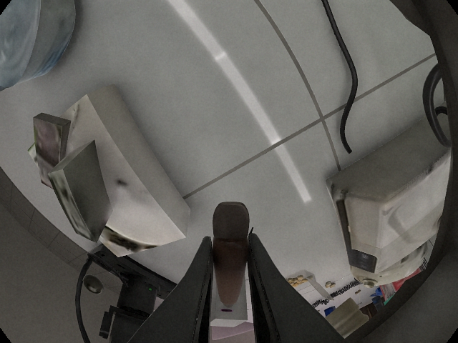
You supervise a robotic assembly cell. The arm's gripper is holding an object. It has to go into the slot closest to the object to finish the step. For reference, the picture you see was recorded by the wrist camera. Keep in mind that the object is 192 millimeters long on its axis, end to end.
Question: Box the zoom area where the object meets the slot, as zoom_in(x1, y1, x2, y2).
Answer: zoom_in(180, 243, 280, 343)
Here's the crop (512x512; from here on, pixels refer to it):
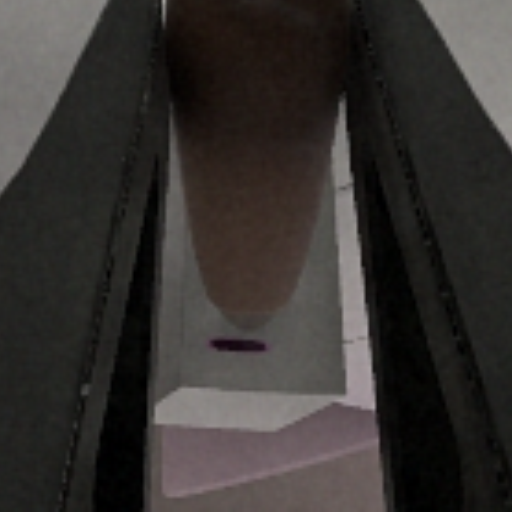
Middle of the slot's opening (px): [238, 345]
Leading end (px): [248, 329]
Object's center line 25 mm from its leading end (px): [249, 309]
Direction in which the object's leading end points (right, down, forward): [-0.01, 0.78, 0.62]
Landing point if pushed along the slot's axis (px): [242, 335]
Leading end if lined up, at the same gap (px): [244, 340]
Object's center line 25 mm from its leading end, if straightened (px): [284, 301]
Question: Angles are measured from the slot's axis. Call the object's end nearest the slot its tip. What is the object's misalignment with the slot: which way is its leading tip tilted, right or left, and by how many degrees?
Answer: Right, 17 degrees
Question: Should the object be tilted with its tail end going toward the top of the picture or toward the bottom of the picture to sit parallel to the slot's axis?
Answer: Up
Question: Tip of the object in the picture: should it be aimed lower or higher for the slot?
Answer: lower
